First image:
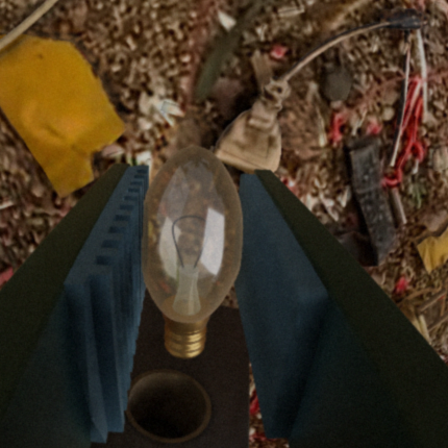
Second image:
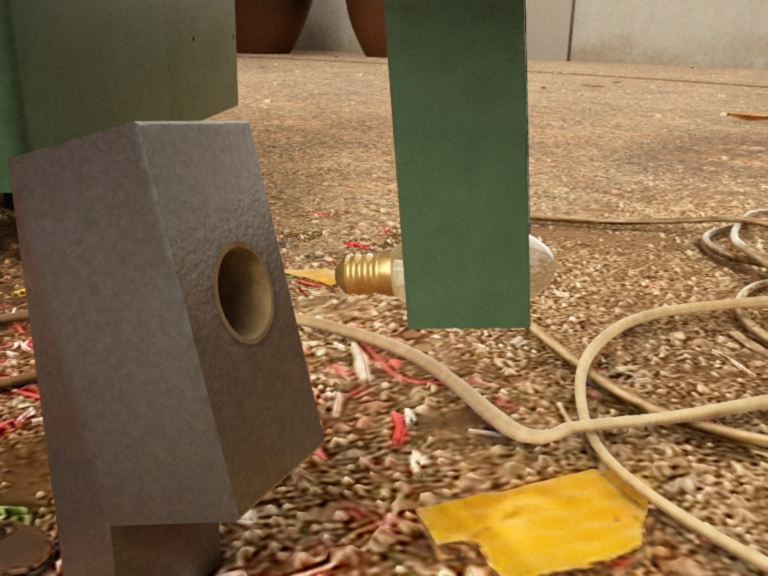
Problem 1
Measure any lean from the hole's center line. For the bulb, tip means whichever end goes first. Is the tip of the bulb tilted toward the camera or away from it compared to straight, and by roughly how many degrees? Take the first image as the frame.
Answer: Toward the camera, 7°
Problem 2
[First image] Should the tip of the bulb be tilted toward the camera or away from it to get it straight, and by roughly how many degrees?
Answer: Away from the camera, 7°
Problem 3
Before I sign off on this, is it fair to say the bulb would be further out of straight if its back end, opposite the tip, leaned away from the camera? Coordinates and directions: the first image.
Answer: Yes
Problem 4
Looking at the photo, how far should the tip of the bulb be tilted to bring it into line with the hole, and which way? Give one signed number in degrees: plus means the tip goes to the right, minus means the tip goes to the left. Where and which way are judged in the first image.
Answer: -10°
